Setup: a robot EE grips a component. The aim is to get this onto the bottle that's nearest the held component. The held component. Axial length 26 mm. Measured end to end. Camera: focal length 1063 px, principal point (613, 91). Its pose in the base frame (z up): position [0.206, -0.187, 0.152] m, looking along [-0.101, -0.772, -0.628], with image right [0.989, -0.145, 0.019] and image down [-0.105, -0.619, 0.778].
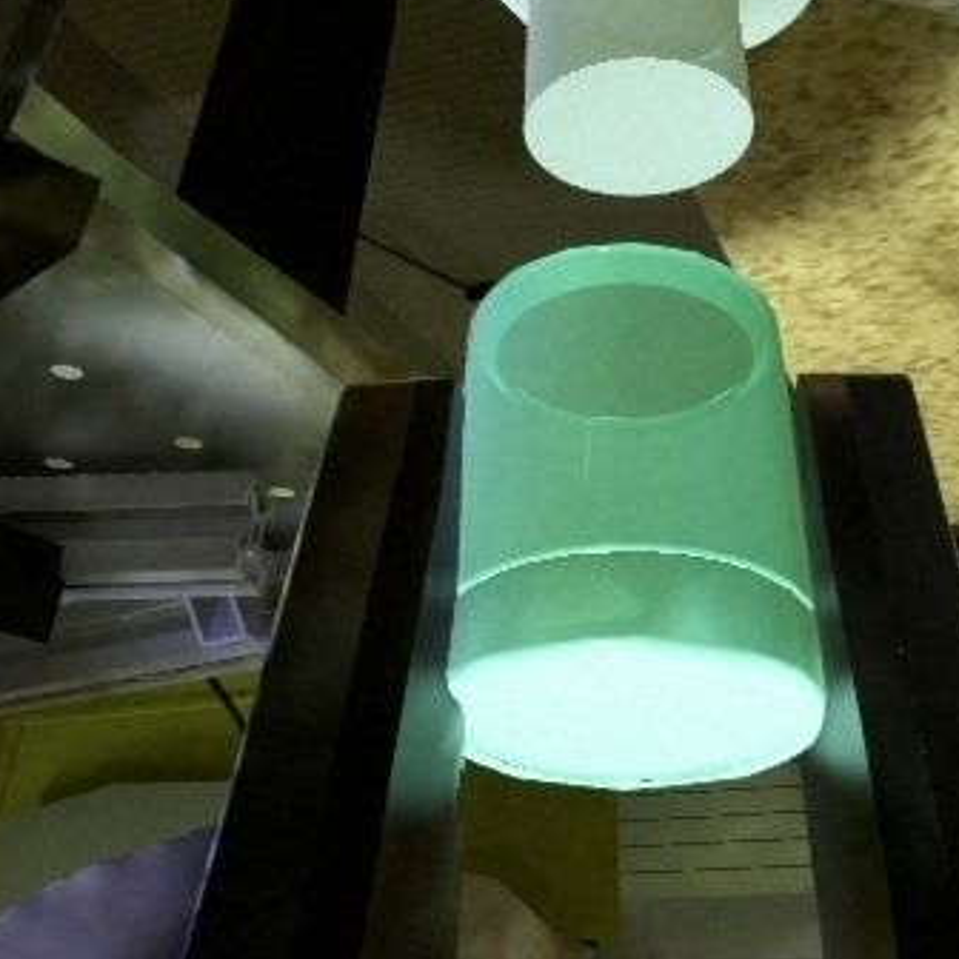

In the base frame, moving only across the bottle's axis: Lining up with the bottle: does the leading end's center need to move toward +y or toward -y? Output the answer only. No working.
+y
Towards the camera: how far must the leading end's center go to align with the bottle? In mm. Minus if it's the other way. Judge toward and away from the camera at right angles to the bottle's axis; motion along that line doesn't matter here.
6.6
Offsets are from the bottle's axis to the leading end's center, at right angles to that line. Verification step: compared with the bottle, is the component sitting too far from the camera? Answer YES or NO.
YES
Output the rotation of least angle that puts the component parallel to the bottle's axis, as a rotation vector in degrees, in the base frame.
[10, 0, 0]
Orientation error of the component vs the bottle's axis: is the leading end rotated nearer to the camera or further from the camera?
further
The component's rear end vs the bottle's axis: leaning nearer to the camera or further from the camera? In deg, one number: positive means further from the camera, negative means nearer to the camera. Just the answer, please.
-9.6
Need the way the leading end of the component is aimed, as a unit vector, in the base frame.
[-0.01, -0.17, -0.99]
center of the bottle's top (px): (638, 132)
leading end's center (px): (624, 340)
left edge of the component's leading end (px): (471, 343)
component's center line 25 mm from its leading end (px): (628, 717)
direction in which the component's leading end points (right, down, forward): [0.00, -0.66, 0.75]
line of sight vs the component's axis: 54.7 degrees
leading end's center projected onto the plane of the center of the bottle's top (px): (620, 181)
